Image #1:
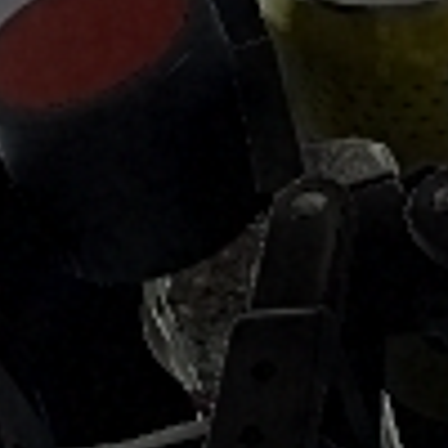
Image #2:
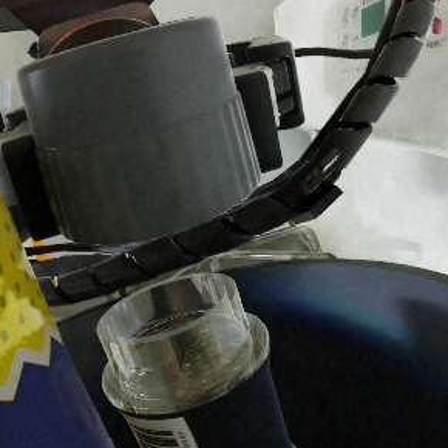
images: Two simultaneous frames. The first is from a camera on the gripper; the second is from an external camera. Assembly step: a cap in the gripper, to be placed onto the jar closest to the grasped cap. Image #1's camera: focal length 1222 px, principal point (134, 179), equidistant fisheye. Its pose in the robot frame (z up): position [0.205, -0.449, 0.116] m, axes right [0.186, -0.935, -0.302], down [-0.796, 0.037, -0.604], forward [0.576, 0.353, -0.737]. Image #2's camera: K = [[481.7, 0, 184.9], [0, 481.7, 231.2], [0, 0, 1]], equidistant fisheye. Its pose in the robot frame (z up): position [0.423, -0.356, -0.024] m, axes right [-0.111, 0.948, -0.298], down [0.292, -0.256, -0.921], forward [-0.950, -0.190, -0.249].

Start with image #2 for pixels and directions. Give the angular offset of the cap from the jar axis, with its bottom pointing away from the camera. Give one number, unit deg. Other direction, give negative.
10
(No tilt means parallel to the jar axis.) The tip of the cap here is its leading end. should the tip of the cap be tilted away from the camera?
no
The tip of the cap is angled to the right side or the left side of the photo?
It is angled to the left side.
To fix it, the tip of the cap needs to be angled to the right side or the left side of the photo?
It needs to be angled to the right side.
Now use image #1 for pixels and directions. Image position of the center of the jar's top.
(226, 260)
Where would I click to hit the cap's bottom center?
(156, 188)
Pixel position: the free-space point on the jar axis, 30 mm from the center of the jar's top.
(182, 160)
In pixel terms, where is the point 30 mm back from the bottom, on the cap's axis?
(92, 53)
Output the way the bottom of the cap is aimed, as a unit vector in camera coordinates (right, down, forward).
[0.35, 0.71, 0.61]
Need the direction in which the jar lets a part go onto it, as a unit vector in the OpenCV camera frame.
[0.30, 0.60, 0.74]
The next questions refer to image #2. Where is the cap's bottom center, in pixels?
(157, 195)
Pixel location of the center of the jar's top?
(165, 304)
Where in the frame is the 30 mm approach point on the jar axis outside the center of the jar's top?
(120, 177)
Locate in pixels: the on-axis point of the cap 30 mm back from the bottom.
(119, 55)
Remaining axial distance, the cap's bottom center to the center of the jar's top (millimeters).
24.1 mm
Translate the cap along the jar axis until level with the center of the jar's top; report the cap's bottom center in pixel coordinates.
(191, 296)
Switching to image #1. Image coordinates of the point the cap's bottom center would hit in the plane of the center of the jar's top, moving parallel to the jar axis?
(194, 265)
